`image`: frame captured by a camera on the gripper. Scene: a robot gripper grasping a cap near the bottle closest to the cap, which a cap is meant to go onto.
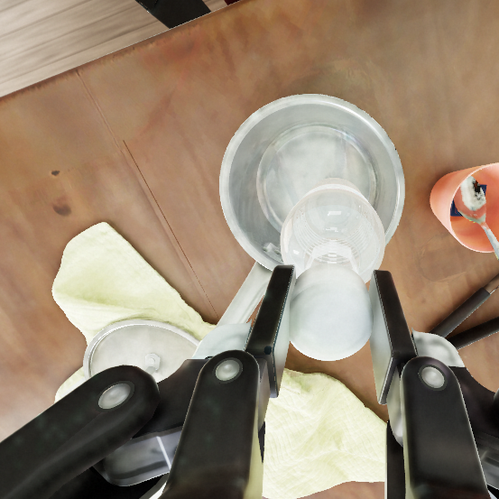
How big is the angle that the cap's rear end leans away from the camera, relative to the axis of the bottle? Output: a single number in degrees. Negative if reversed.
-1
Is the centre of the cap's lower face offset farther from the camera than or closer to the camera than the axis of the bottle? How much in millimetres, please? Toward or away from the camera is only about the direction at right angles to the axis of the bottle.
farther, 2 mm
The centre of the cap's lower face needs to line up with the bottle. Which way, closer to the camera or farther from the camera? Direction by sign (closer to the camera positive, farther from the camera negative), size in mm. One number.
+2
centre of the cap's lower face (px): (329, 299)
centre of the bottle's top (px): (331, 275)
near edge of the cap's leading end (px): (331, 262)
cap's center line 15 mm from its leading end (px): (329, 321)
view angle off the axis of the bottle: 23°
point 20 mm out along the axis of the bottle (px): (330, 296)
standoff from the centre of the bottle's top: 20 mm
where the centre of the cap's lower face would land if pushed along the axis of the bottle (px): (330, 278)
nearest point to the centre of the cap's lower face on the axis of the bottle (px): (330, 296)
